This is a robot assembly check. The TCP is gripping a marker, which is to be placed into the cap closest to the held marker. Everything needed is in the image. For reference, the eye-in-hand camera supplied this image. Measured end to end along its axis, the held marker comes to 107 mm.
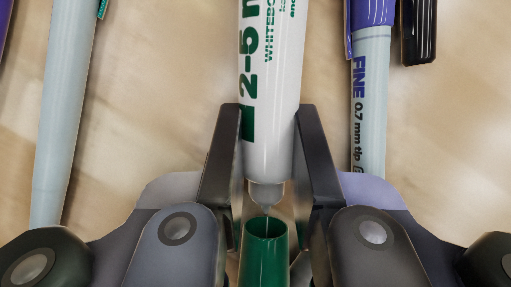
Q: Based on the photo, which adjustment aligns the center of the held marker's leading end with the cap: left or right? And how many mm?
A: Right, 0.3 mm
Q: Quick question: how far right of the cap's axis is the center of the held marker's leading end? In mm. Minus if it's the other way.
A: -0.3
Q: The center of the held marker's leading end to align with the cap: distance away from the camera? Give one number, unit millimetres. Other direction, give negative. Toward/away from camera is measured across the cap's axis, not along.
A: -2.3
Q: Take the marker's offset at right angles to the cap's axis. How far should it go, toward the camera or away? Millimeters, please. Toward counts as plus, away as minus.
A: +2.3 mm
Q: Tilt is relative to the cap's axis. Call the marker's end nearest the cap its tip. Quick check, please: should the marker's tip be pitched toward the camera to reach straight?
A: Yes
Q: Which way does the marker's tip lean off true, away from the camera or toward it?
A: Away
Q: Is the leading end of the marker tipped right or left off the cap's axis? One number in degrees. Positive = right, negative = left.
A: 0
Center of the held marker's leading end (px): [265, 213]
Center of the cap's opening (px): [265, 226]
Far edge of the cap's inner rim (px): [266, 216]
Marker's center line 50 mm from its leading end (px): [272, 60]
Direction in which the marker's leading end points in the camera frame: [-0.03, 0.94, 0.33]
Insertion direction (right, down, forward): [-0.04, 0.98, 0.19]
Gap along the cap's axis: 3.7 mm
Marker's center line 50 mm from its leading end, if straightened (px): [273, 62]
